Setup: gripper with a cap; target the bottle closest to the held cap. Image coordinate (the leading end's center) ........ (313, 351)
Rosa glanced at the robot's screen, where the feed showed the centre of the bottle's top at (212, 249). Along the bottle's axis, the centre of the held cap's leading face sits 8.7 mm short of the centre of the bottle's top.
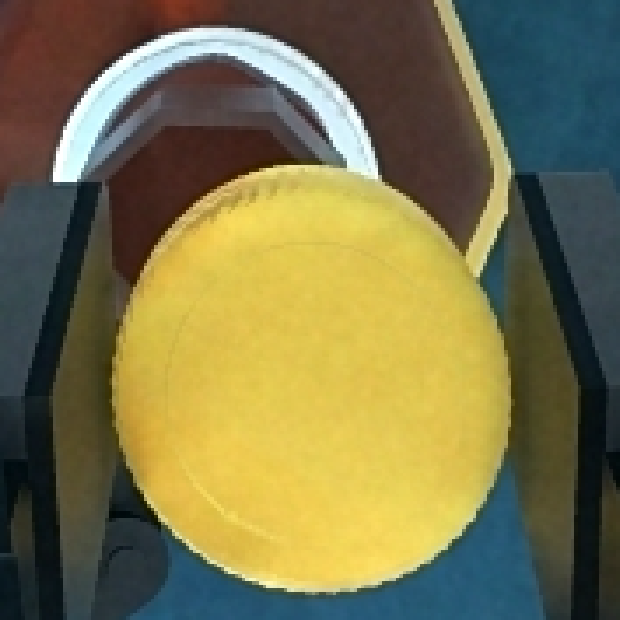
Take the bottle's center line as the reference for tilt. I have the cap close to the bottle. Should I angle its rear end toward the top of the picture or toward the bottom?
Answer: Bottom
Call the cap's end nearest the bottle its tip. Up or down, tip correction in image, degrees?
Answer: Up 7°
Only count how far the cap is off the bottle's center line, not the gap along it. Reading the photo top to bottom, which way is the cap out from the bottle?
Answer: Toward the bottom
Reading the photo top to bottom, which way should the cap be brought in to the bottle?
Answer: Toward the top
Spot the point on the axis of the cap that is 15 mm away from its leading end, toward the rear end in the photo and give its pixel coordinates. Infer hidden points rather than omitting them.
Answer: (318, 382)
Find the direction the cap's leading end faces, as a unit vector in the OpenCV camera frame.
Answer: [0.02, -0.09, 1.00]
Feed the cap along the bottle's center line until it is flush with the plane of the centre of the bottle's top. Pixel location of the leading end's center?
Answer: (311, 322)
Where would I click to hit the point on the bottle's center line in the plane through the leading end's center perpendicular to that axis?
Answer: (209, 273)
